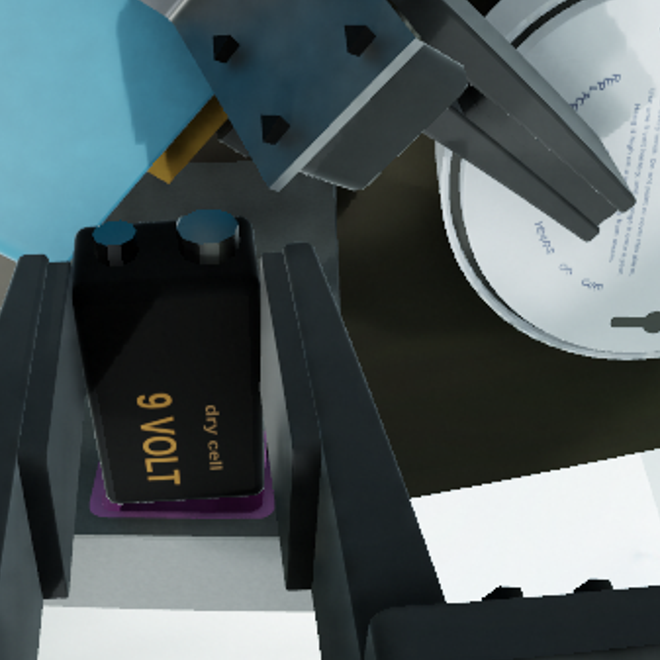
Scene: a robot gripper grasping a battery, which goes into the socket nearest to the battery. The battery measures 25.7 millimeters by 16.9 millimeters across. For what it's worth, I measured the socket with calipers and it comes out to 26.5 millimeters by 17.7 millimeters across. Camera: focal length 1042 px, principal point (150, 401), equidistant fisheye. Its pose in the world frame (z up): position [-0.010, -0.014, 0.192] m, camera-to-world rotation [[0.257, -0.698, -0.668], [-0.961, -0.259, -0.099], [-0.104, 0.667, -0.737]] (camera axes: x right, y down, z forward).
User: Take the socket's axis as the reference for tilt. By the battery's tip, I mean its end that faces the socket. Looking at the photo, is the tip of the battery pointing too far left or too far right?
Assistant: It's pointing too far left.
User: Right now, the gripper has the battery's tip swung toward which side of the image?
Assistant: Left
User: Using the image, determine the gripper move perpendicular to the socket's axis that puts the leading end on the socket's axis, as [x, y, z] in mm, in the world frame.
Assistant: [0.0, 0.1, 0.0]
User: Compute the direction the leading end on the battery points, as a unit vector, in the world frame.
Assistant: [-0.94, -0.34, -0.06]
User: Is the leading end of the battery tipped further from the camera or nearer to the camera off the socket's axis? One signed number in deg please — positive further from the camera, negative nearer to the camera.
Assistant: 3.5
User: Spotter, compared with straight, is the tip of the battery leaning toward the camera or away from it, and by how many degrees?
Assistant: Away from the camera, 3.5°
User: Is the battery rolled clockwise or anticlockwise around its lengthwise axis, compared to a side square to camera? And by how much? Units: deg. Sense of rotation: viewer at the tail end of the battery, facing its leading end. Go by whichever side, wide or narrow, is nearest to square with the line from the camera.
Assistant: clockwise, 3.0 degrees
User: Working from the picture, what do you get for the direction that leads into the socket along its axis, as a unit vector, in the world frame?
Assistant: [-0.93, -0.38, 0.00]
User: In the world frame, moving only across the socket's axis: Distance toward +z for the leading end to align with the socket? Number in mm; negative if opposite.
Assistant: 0.0
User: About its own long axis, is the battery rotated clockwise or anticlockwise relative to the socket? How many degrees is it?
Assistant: anticlockwise, 6.9 degrees
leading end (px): (184, 466)
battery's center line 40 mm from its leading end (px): (165, 275)
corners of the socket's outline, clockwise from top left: (115, 436), (267, 435), (262, 512), (99, 511)
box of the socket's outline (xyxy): [99, 435, 267, 512]
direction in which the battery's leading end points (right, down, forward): [0.09, 0.71, 0.70]
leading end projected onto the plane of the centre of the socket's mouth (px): (185, 472)
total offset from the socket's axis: 0.1 mm
